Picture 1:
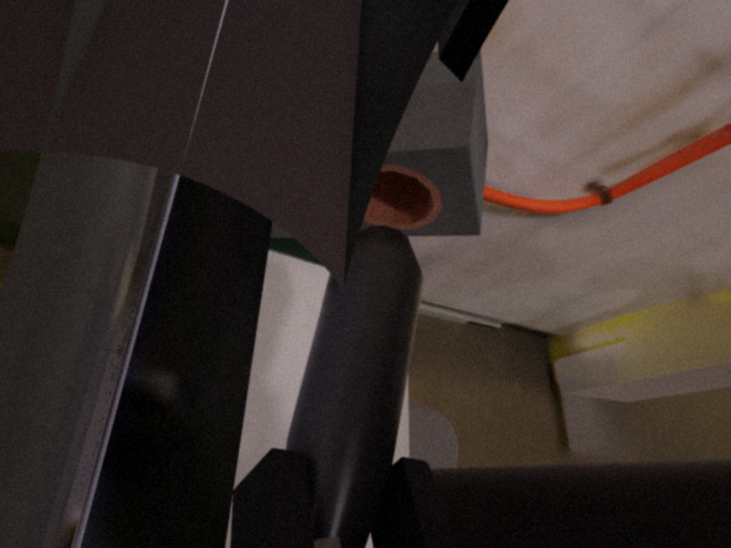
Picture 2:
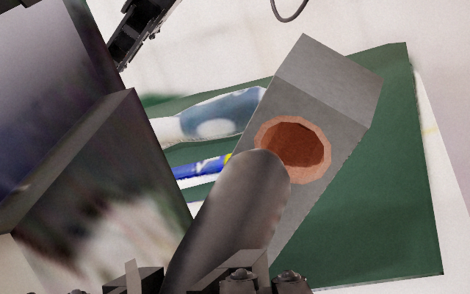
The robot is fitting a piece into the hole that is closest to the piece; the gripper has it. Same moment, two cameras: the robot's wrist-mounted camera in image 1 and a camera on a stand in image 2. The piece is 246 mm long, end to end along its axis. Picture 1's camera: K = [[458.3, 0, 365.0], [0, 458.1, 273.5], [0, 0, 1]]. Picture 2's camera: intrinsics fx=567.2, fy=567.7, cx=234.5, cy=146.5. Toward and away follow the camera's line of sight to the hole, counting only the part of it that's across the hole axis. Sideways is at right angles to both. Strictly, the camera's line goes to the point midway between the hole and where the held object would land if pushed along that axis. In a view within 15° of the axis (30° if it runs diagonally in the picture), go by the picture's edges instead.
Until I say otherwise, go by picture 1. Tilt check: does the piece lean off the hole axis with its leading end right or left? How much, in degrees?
0°

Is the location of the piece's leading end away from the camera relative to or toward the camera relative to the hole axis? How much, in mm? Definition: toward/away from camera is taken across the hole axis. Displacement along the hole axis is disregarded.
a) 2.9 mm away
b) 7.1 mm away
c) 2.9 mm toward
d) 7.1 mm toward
d

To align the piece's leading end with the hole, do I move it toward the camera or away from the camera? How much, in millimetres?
away, 7.1 mm

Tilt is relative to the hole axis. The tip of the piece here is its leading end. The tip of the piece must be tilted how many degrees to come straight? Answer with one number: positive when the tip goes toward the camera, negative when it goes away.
-2°
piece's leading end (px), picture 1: [384, 240]
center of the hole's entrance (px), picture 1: [392, 200]
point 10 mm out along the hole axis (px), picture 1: [386, 226]
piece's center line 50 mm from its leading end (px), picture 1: [342, 433]
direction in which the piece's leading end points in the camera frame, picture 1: [0.20, -0.86, 0.47]
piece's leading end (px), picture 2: [264, 165]
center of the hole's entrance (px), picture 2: [292, 150]
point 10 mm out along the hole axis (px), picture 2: [285, 164]
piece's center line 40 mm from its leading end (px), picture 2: [226, 242]
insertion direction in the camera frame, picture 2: [0.33, -0.50, 0.80]
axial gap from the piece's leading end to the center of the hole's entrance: 19.9 mm
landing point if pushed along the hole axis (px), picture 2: [279, 136]
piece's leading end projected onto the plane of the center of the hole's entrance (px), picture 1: [396, 184]
